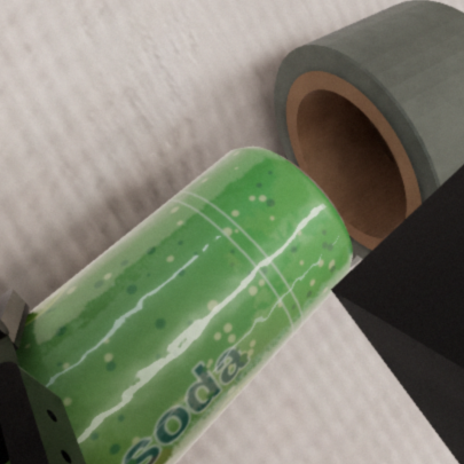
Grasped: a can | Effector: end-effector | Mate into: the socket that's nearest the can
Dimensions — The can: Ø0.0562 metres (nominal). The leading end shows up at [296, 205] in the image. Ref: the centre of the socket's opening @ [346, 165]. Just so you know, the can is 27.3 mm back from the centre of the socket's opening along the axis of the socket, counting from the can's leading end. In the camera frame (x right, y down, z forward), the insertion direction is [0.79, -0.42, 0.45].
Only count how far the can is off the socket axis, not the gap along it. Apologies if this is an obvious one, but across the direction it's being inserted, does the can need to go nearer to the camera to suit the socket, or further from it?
further
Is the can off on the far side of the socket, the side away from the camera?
No
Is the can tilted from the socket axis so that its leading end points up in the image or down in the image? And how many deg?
up, 11°
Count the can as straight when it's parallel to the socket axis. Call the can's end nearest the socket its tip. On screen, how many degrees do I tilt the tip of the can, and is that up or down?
11°, down
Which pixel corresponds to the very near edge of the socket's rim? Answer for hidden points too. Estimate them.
[385, 141]
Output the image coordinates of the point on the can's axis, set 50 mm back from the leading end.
[182, 312]
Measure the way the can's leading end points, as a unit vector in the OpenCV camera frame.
[0.67, -0.58, 0.47]
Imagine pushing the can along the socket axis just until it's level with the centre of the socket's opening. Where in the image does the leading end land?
[357, 169]
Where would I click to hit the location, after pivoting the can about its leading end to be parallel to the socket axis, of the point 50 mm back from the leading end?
[162, 284]
